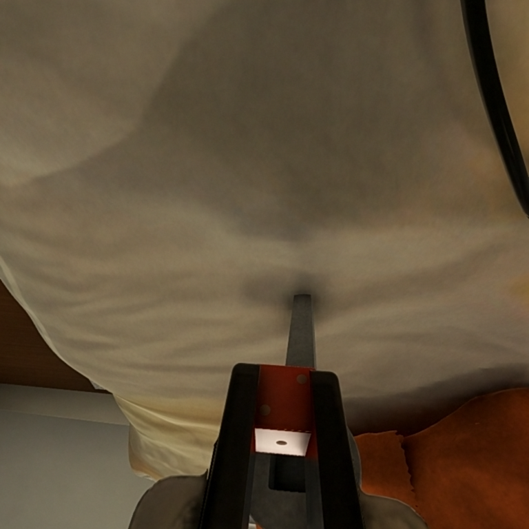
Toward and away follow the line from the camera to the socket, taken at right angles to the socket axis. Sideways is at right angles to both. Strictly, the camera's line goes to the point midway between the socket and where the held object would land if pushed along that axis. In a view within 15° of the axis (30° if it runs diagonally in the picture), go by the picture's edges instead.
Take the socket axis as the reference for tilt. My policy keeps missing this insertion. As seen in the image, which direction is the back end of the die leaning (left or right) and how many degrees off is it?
Right, 11 degrees
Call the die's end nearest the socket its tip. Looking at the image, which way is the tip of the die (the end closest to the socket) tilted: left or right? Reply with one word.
left
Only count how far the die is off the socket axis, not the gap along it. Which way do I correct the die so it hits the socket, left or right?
left
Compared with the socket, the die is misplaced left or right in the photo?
Right
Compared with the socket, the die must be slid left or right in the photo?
Left
